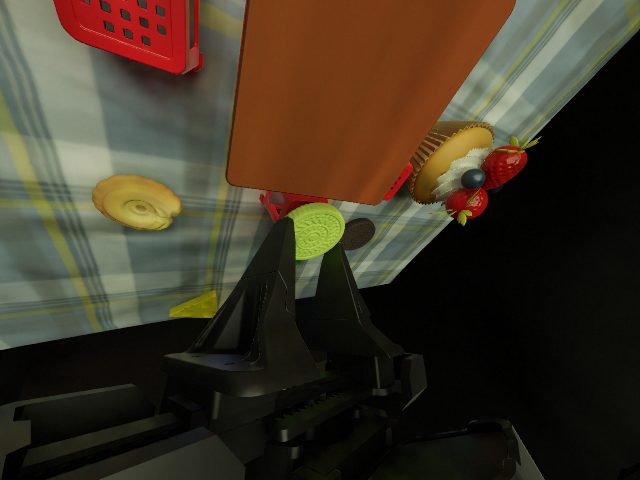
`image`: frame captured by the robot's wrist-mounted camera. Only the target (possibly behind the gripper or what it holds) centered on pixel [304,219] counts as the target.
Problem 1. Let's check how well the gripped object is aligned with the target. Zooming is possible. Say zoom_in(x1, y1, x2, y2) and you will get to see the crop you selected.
zoom_in(240, 160, 360, 280)
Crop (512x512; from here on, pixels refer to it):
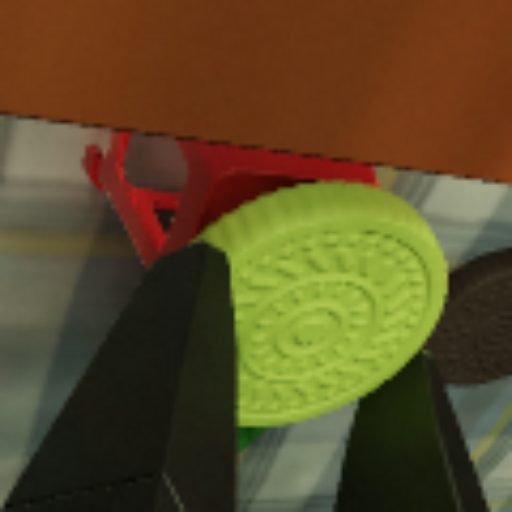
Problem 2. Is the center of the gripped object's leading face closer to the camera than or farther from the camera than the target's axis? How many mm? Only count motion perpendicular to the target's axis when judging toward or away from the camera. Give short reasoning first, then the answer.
Leading end at [294, 297], target at [275, 251]
Gap along the axis ≈ 8.4 mm
Pushed straight on, it lands at [278, 259]
Its miss has a component of 8.1 px farther from the camera
Scale that way ≈ 4.49 px/mm
Offset = 8.1 / 4.49 = 1.8 mm
So: Farther, 1.8 mm
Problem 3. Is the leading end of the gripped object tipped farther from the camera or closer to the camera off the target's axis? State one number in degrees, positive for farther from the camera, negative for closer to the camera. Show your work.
Leading end at [294, 297]
10 mm back along its center line: [317, 346]
If it were straight, that would be at [316, 346]
The difference has a component of 0.4 px farther from the camera
At about 4.24 px/mm, that's 0.4 / 4.24 = 0.1 mm
Its back end leans asin(0.1 / 10) = 1° that way, so its leading end points closer to the camera
So: -1
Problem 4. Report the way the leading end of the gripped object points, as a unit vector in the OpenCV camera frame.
[-0.35, -0.73, 0.59]
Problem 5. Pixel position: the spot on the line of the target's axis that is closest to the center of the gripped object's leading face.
[292, 289]
